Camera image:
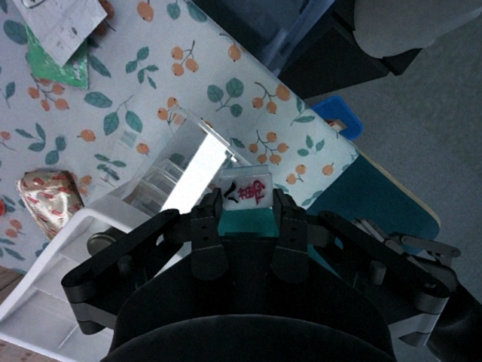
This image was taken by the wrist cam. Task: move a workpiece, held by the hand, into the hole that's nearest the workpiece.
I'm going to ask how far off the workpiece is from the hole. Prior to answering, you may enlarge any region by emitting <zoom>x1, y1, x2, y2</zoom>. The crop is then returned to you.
<zoom>190, 160, 340, 310</zoom>
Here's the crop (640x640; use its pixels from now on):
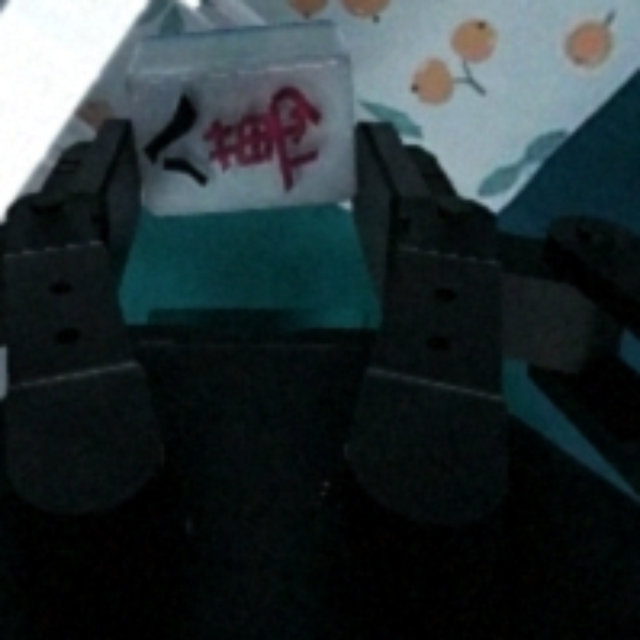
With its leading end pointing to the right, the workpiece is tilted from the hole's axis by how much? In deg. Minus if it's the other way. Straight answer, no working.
+7
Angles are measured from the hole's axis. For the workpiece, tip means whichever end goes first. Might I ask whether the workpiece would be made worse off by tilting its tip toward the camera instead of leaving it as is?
No
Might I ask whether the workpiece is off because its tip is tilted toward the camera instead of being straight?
No
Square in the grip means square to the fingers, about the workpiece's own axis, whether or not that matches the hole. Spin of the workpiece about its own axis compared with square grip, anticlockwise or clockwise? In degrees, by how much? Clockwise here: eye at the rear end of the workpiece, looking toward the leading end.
0°
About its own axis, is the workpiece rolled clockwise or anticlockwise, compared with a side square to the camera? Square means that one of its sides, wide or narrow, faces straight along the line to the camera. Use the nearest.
clockwise
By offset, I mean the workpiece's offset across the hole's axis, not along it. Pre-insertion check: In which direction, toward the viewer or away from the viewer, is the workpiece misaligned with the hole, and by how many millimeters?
Away from the viewer, 21 mm
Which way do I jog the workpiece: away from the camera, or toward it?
toward
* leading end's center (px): (251, 185)
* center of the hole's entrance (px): (265, 347)
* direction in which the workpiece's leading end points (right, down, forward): [0.11, 0.91, 0.40]
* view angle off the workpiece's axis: 59°
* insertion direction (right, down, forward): [-0.03, 0.94, 0.33]
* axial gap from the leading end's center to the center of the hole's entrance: 26 mm
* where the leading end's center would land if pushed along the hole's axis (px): (246, 286)
